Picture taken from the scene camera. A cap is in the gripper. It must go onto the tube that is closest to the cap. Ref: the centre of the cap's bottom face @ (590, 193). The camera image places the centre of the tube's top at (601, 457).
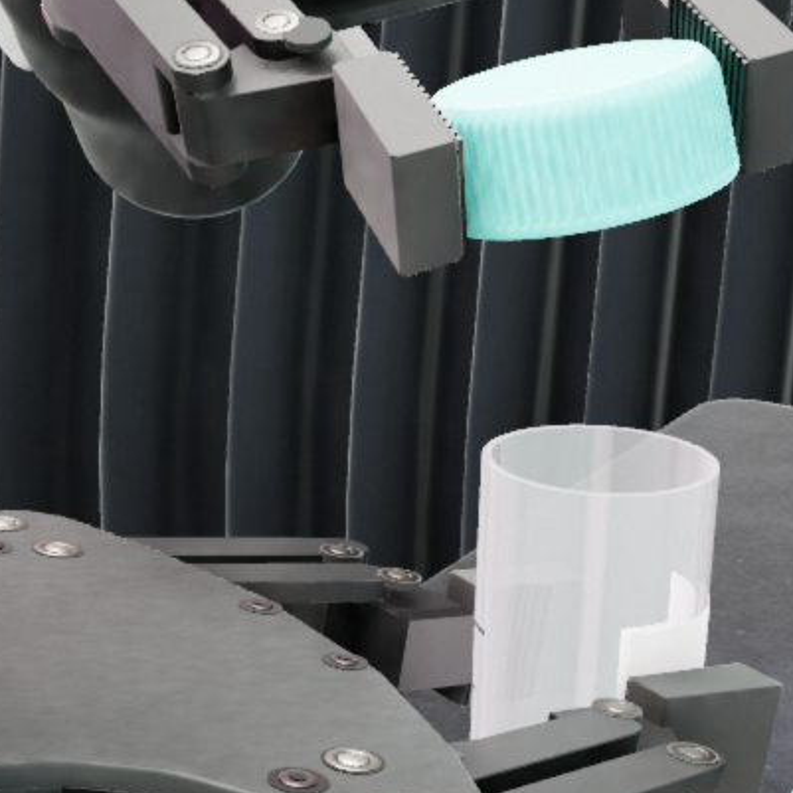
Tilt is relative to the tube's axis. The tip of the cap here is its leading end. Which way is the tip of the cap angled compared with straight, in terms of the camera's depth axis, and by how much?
Away from the camera, 4.4°
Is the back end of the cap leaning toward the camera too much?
Yes
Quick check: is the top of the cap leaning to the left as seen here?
Yes.
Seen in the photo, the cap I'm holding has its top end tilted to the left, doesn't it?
Yes
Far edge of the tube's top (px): (602, 423)
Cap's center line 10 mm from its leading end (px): (574, 106)
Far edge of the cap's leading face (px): (591, 160)
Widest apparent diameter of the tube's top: 239 px
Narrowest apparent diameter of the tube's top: 72 px
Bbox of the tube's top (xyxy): [481, 423, 720, 495]
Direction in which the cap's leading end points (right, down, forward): [0.18, 0.92, 0.35]
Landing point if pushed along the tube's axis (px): (575, 454)
